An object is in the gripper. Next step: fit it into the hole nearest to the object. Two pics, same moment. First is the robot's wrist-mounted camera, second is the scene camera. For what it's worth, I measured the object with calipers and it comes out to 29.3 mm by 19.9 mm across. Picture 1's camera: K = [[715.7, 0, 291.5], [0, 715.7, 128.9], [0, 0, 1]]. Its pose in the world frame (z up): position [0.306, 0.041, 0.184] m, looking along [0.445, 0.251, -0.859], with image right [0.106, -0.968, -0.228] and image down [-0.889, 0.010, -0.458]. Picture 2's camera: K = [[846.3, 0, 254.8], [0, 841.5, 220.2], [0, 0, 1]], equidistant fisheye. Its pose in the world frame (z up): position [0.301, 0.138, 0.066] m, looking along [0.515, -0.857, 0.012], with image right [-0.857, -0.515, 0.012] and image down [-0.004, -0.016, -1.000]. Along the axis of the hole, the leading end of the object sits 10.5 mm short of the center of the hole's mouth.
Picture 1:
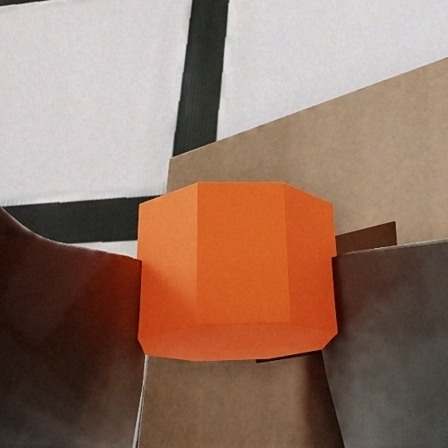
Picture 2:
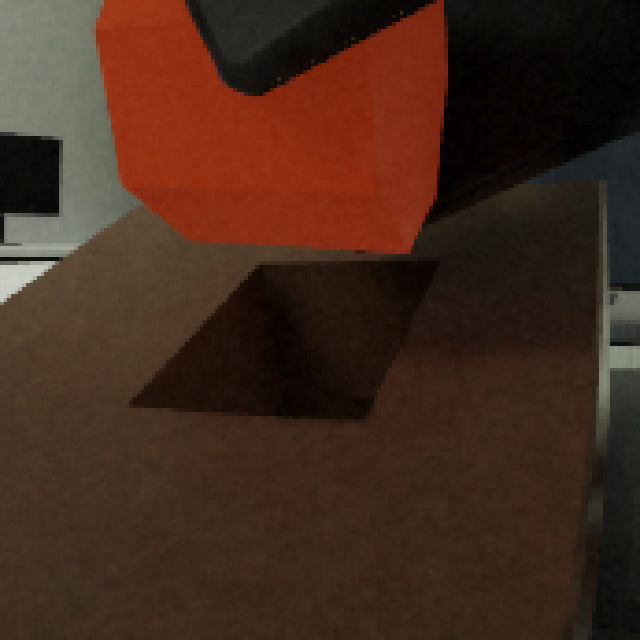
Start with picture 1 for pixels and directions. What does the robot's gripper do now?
Tilt the object's tail end 6.2 deg toward the top of the picture, pivoting on its leading end. Move the object 2.0 mm toward the top of the picture and 2.2 mm to the far side. Then push it straight in.
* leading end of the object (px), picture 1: [294, 292]
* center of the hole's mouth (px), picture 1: [324, 293]
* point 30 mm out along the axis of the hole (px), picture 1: [216, 242]
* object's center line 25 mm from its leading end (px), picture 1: [187, 265]
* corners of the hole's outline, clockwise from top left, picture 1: [259, 254], [395, 220], [403, 340], [255, 363]
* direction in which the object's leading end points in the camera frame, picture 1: [0.61, 0.32, 0.72]
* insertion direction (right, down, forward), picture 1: [0.58, 0.42, 0.70]
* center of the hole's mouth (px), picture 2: [301, 326]
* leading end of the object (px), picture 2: [314, 217]
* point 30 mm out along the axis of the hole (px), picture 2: [240, 7]
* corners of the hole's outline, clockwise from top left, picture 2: [259, 263], [441, 259], [364, 421], [126, 406]
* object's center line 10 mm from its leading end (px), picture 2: [304, 110]
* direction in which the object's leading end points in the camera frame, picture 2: [0.11, 0.91, 0.39]
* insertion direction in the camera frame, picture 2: [0.18, 0.93, 0.31]
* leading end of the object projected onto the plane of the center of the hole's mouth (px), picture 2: [332, 322]
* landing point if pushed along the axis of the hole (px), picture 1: [328, 308]
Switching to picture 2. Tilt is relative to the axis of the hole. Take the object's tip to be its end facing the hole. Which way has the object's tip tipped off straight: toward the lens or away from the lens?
Away from the lens, by 4.7°.
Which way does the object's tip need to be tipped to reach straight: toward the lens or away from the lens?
Toward the lens, by 4.7°.
